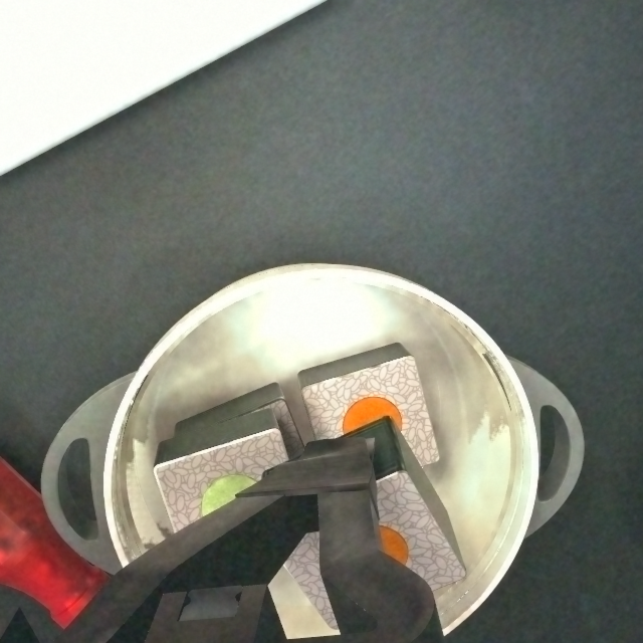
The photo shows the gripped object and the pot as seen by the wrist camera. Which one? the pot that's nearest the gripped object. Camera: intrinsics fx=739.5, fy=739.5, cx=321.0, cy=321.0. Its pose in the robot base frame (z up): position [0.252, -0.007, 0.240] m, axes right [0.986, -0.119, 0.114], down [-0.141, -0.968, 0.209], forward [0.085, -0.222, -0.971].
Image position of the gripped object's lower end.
(355,493)
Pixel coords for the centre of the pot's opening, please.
(328,486)
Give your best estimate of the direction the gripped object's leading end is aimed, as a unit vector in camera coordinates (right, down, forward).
[-0.06, -0.46, 0.89]
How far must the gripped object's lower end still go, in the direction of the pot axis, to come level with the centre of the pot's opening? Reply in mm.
10 mm
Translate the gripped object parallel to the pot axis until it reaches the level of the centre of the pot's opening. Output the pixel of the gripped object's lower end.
(349,477)
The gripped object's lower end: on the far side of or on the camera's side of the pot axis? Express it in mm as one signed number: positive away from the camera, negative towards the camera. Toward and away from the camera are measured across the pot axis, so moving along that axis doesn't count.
-1
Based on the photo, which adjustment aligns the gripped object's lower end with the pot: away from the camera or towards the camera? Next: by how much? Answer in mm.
away, 1 mm
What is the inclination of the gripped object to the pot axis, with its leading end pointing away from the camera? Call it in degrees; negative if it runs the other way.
-14
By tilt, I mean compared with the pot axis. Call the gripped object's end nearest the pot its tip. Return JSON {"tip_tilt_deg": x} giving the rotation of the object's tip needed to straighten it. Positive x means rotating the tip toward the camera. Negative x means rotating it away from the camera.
{"tip_tilt_deg": -14}
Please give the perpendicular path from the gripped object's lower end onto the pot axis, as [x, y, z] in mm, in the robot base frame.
[-6.0, -1.7, 0.0]
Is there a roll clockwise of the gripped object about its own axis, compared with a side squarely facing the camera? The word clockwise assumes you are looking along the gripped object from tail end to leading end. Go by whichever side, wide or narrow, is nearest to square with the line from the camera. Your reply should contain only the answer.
no
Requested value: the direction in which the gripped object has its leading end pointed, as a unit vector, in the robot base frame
[0.08, 0.26, -0.96]
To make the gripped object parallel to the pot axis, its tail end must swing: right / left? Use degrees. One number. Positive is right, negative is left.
7
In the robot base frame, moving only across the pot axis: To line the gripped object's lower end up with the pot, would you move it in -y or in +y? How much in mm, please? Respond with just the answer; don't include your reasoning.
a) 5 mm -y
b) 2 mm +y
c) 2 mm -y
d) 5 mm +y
c
